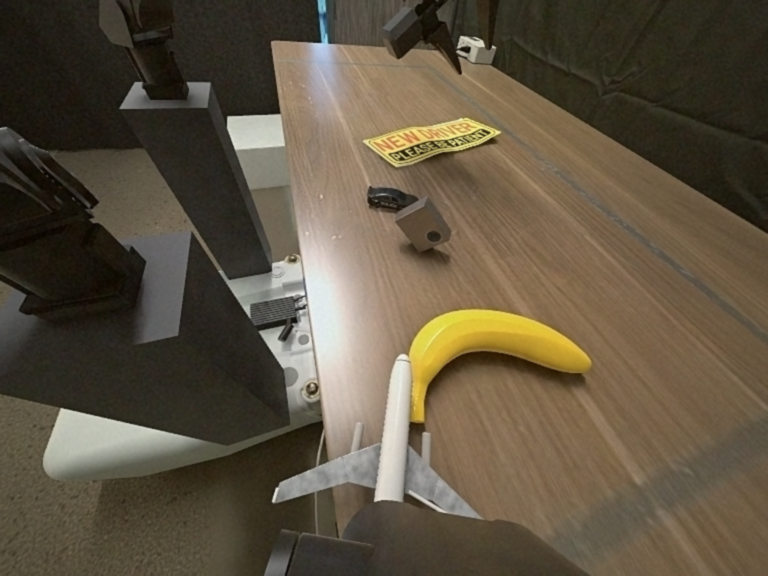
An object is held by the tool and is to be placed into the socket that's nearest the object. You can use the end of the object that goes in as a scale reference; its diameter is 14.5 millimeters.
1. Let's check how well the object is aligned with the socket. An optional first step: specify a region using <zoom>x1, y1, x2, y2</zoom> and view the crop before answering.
<zoom>210, 190, 540, 520</zoom>
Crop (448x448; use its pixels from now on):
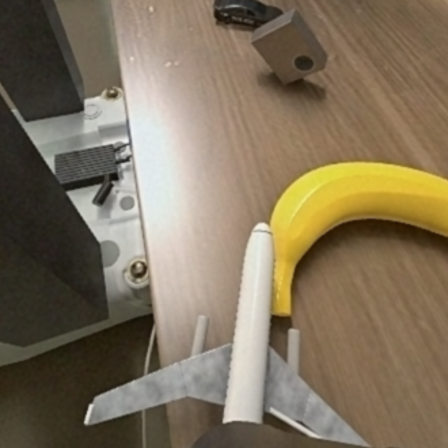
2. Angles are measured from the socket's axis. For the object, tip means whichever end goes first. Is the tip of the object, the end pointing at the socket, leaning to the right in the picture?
No
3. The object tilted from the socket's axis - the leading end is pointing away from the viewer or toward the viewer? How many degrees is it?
3 degrees toward
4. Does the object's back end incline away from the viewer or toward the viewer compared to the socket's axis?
away
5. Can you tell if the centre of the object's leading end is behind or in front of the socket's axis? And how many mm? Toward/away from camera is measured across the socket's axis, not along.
14 mm in front
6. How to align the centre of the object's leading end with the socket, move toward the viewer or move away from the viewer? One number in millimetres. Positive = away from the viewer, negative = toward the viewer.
14
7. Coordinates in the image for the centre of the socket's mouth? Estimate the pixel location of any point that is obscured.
(303, 63)
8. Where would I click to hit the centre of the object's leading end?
(263, 222)
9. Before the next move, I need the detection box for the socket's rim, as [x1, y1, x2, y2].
[294, 55, 313, 71]
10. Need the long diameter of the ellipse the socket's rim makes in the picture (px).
20
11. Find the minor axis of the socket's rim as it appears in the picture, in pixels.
15
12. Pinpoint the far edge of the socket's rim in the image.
(301, 70)
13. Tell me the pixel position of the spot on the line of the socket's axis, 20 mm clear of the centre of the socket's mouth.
(299, 79)
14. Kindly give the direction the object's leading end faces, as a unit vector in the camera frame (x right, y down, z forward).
[0.14, -0.82, 0.55]
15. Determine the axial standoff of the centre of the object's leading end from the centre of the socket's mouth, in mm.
151
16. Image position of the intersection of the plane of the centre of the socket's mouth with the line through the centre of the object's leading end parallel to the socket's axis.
(311, 50)
